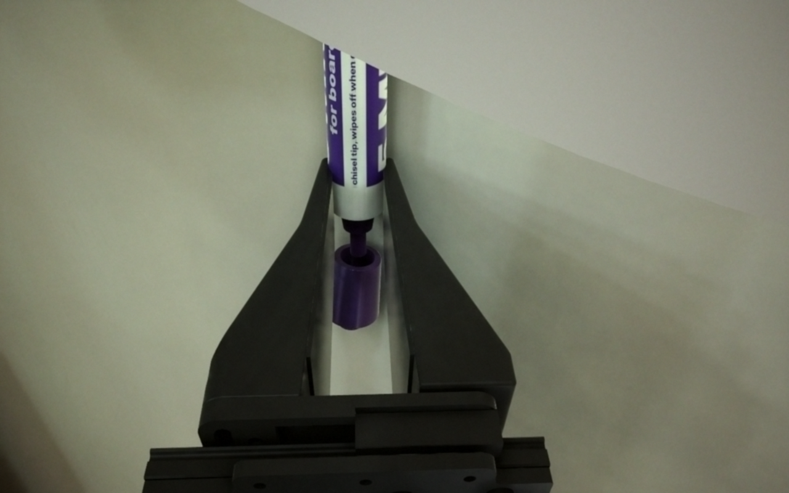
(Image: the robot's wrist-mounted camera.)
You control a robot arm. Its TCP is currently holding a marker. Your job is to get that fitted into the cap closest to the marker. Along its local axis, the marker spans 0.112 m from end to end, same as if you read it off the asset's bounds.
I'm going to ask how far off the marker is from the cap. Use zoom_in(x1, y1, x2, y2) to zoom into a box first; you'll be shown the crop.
zoom_in(300, 170, 430, 300)
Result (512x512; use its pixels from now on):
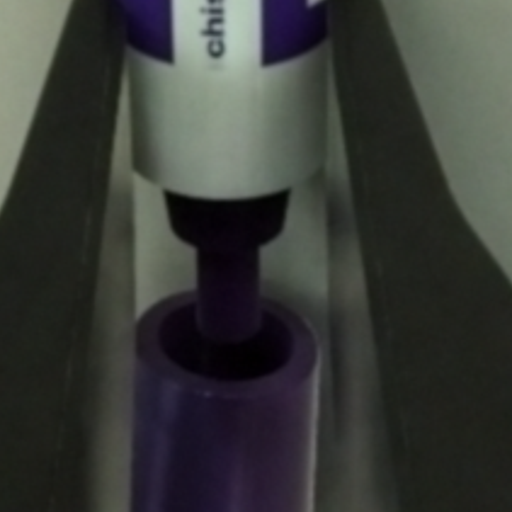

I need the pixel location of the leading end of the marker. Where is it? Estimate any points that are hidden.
(229, 344)

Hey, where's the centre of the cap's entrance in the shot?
(226, 339)

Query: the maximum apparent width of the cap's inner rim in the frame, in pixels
138 px

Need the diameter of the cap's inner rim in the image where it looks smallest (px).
80 px

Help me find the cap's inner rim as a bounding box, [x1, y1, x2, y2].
[157, 299, 294, 381]

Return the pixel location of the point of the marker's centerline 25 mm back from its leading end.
(225, 75)

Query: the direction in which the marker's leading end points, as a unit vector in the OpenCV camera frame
[-0.02, 0.81, 0.58]

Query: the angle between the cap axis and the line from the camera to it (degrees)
54°

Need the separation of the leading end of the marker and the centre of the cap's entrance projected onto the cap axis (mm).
1.2 mm

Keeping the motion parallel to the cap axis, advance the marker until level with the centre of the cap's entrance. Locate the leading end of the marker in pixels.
(227, 356)

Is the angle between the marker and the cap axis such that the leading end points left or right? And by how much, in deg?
Right, 6°

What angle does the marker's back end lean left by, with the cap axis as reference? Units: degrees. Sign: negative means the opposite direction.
6

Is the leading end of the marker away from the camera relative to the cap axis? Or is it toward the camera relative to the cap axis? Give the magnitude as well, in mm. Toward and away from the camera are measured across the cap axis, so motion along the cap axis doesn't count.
Toward, 2.3 mm

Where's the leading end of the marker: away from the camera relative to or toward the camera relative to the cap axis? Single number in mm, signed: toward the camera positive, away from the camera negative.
2.3

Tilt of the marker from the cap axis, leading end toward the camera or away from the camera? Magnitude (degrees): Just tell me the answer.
Away, 1°
